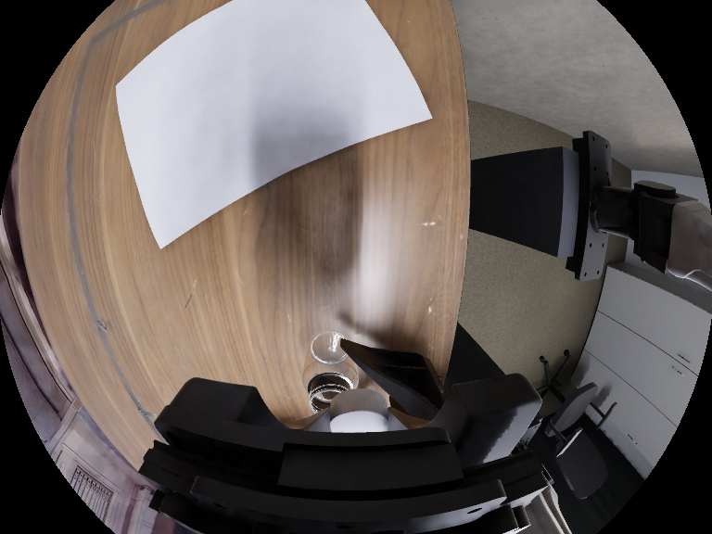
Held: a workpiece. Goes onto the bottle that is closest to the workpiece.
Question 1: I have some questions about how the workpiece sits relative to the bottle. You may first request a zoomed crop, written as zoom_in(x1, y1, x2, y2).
zoom_in(270, 330, 420, 480)
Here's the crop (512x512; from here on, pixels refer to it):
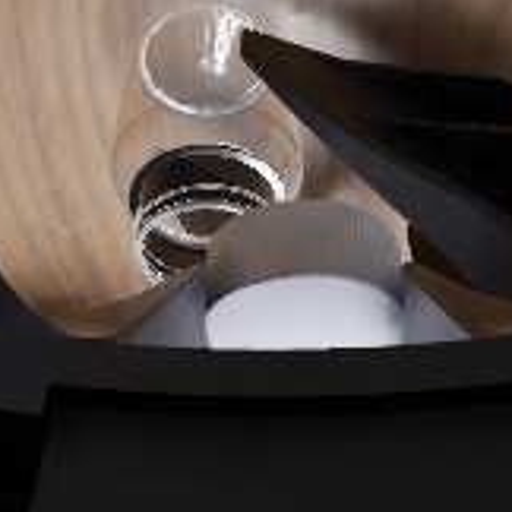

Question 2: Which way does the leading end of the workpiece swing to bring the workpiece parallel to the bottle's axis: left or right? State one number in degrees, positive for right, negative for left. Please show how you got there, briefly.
Leading end at (308, 258)
10 mm back along its center line: (309, 299)
If it were straight, that would be at (314, 296)
The difference has a component of 4.8 px left
At about 5.44 px/mm, that's 4.8 / 5.44 = 0.9 mm
Its tail end leans asin(0.9 / 10) = 5° that way, so its leading end points right
=> -5

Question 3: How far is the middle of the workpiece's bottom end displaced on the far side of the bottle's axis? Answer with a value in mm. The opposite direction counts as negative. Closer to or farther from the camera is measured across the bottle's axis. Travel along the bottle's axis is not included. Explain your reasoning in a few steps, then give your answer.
Leading end at (308, 258), bottle at (208, 255)
Gap along the axis ≈ 15.8 mm
Pushed straight on, it lands at (300, 203)
Its miss has a component of 46.0 px towards the camera
Scale that way ≈ 3.11 px/mm
Offset = 46.0 / 3.11 = 14.8 mm
=> -14.8

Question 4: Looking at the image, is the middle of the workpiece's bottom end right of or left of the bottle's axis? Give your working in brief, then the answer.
Leading end at (308, 258), bottle at (208, 255)
Gap along the axis ≈ 15.8 mm
Pushed straight on, it lands at (300, 203)
Its miss has a component of 95.4 px right
Scale that way ≈ 4.73 px/mm
Offset = 95.4 / 4.73 = 20.2 mm
=> Right
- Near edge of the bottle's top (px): (202, 204)
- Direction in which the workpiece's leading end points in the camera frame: [-0.01, -0.36, 0.93]
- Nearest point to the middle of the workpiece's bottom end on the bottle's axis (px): (210, 310)
